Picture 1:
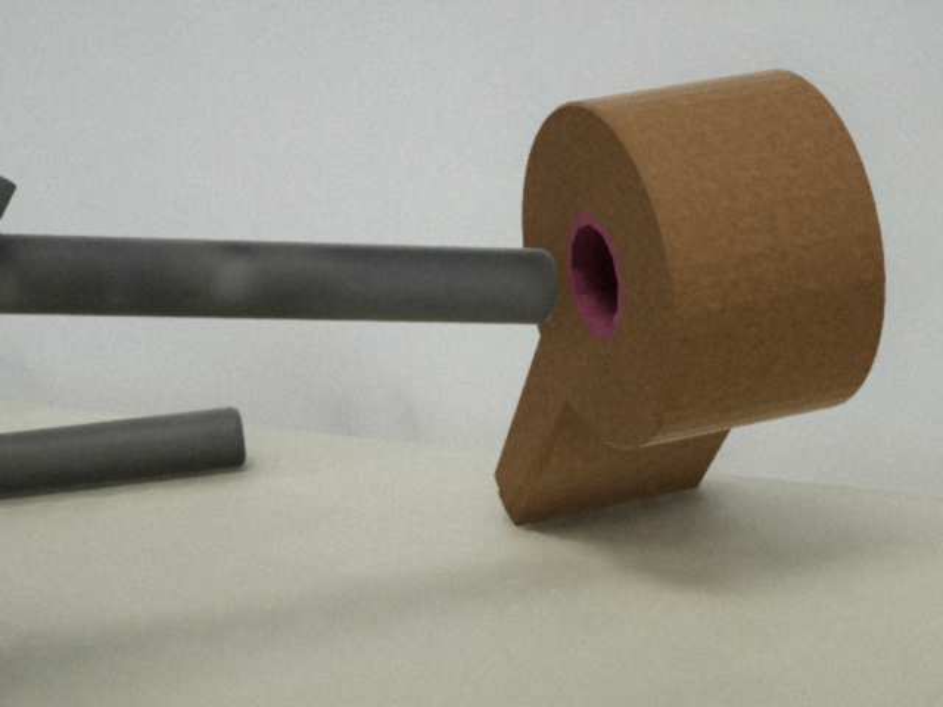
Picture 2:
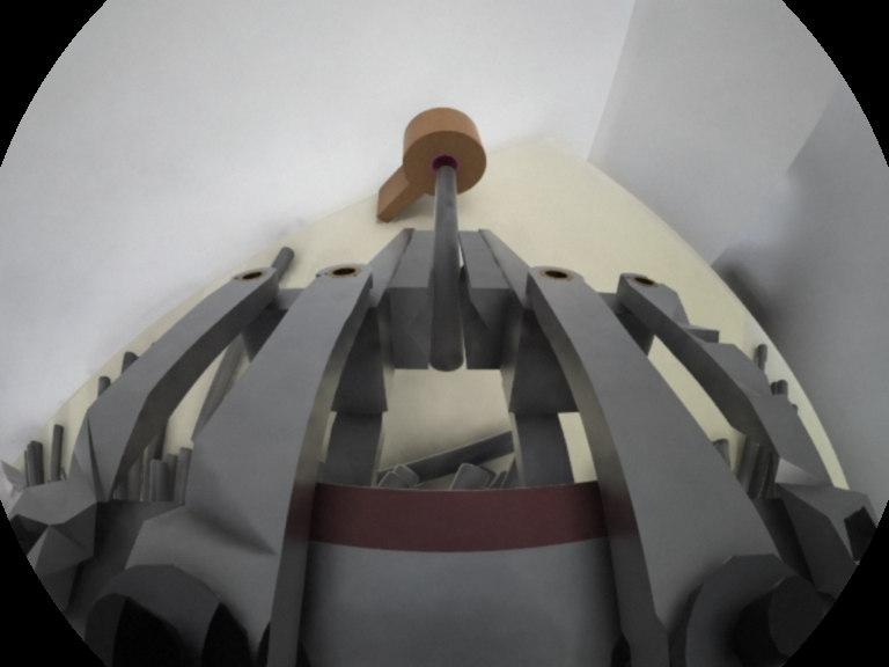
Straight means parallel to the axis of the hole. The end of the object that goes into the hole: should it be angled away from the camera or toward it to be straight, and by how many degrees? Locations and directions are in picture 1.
Away from the camera, 2°
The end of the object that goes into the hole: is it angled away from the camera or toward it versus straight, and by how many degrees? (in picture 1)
Toward the camera, 2°
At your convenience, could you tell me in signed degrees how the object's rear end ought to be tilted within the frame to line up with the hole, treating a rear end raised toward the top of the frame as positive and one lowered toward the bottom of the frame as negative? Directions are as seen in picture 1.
-11°
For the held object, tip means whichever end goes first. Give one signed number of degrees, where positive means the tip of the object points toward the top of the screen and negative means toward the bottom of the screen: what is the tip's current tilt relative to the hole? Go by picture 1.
-11
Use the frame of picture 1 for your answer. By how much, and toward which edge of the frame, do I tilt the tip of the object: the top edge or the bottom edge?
11° toward the top edge
